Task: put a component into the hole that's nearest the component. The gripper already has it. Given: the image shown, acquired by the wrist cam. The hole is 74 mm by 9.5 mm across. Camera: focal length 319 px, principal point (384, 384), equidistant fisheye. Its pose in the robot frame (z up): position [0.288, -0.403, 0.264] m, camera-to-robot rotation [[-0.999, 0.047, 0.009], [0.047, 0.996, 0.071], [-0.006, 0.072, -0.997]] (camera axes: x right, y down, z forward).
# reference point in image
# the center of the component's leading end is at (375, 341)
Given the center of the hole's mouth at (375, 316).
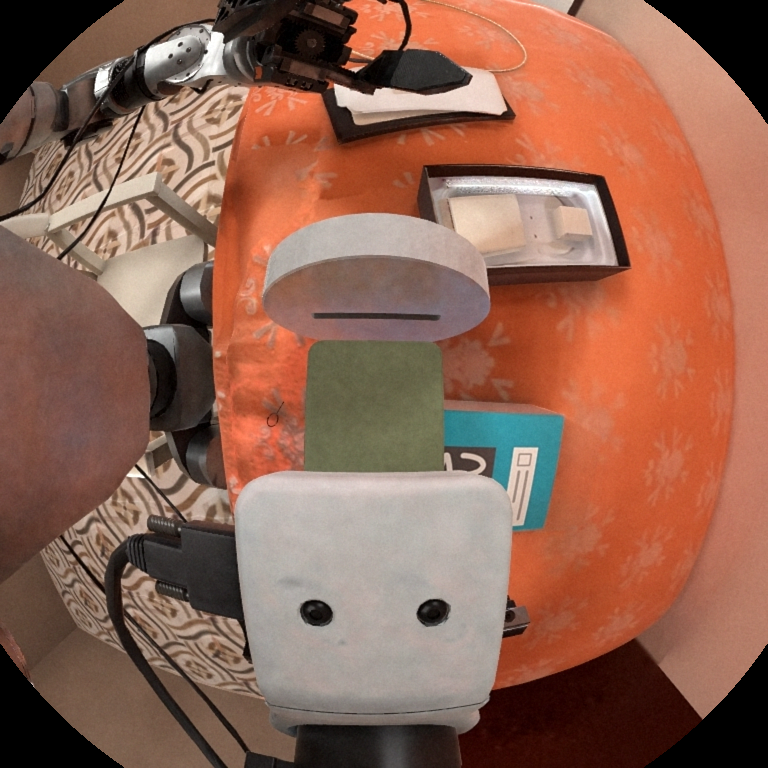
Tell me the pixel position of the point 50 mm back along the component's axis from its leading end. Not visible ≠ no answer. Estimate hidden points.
(374, 434)
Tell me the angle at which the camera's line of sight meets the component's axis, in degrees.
72.4 degrees
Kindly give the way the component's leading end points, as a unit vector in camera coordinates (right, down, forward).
[0.01, -0.98, 0.17]
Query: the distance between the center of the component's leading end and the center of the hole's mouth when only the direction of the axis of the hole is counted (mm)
16 mm
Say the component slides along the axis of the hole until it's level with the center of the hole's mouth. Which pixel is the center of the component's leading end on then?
(375, 314)
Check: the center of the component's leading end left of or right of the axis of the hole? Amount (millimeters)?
0 mm
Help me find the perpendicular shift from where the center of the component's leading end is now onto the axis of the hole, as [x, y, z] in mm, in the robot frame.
[0.0, 0.6, -2.7]
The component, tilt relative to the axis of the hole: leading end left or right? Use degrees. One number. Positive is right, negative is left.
-0.2
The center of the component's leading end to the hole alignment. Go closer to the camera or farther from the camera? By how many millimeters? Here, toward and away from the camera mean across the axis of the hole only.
Farther, 3 mm
